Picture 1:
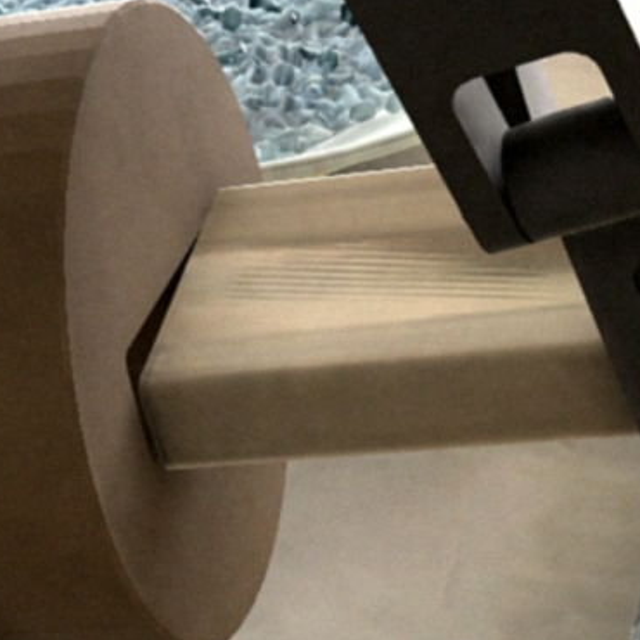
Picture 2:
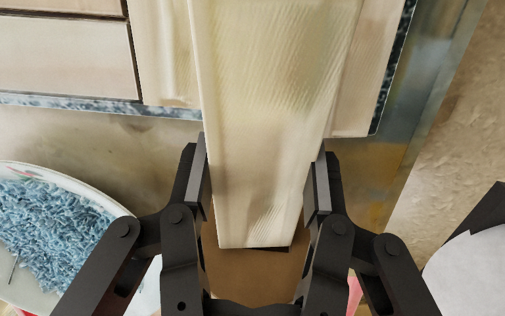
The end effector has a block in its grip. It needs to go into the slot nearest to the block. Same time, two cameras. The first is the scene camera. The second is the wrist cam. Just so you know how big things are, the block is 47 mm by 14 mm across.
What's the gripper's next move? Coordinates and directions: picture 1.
Roll the block 8° clockwise, as seen from its tail end. Then push it straight in.
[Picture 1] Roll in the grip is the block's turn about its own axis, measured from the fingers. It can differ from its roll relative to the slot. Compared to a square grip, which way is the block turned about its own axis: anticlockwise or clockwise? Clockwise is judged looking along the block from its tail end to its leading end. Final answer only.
Anticlockwise
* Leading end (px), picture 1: x=192, y=322
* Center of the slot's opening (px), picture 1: x=189, y=322
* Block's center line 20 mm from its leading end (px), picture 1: x=337, y=309
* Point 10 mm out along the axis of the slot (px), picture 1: x=261, y=316
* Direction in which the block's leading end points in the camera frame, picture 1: [-0.94, 0.10, 0.32]
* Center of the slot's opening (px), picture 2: x=255, y=238
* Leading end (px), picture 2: x=254, y=237
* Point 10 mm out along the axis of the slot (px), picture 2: x=256, y=230
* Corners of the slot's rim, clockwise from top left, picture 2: x=220, y=224, x=291, y=230, x=292, y=253, x=216, y=246
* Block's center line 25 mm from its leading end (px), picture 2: x=256, y=218
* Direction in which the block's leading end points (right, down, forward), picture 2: [-0.03, 0.69, 0.73]
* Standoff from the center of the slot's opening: 0.2 mm
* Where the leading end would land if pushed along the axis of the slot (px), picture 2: x=254, y=237
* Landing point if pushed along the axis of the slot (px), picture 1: x=191, y=323
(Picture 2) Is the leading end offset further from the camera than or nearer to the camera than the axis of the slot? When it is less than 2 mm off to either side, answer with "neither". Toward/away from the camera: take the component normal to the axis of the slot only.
neither
